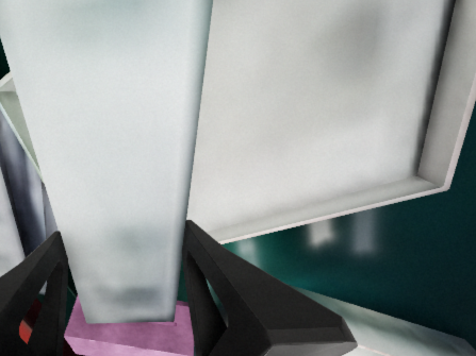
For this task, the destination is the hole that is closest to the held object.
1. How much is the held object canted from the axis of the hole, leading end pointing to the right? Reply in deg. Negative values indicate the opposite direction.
1

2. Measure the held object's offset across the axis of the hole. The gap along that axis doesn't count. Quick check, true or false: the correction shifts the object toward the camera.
False

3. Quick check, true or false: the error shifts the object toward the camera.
True

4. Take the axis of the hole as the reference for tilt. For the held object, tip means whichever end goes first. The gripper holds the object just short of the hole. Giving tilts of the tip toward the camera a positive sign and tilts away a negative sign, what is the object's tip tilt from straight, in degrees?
+13°

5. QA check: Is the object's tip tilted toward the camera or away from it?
The tip is tilted 13° toward the camera.

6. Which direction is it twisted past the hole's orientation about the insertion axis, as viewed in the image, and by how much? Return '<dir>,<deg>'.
counterclockwise,10

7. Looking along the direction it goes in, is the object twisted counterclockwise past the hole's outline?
Yes.
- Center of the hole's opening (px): [133, 318]
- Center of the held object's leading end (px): [130, 321]
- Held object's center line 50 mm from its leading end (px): [124, 264]
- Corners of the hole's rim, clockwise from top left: [93, 310], [176, 322], [176, 326], [92, 314]
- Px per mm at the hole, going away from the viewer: 1.3
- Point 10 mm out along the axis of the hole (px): [133, 312]
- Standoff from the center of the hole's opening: 6.7 mm
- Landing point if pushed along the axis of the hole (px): [130, 325]
